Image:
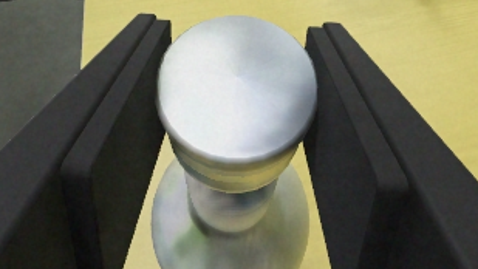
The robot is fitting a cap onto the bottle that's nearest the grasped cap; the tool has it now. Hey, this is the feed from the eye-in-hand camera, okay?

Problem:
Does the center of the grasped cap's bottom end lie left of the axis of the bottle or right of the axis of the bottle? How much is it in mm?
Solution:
0.4 mm right
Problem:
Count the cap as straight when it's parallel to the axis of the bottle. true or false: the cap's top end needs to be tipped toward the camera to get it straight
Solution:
false
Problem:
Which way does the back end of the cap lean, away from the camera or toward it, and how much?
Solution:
Toward the camera, 4 degrees.
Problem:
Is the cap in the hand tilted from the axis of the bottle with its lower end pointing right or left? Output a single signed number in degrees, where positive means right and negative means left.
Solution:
0
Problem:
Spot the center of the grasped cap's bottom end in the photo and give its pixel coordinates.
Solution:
(234,123)
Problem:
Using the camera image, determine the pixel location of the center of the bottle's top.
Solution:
(231,162)
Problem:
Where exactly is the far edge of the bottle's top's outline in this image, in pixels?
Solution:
(233,116)
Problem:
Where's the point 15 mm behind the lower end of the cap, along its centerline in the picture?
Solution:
(236,94)
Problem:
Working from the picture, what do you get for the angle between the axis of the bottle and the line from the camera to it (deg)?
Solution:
18
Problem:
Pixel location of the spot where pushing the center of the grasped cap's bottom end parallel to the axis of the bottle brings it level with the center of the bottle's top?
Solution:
(233,162)
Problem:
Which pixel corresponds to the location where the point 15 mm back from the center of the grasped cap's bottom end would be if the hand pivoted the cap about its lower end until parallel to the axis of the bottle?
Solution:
(235,90)
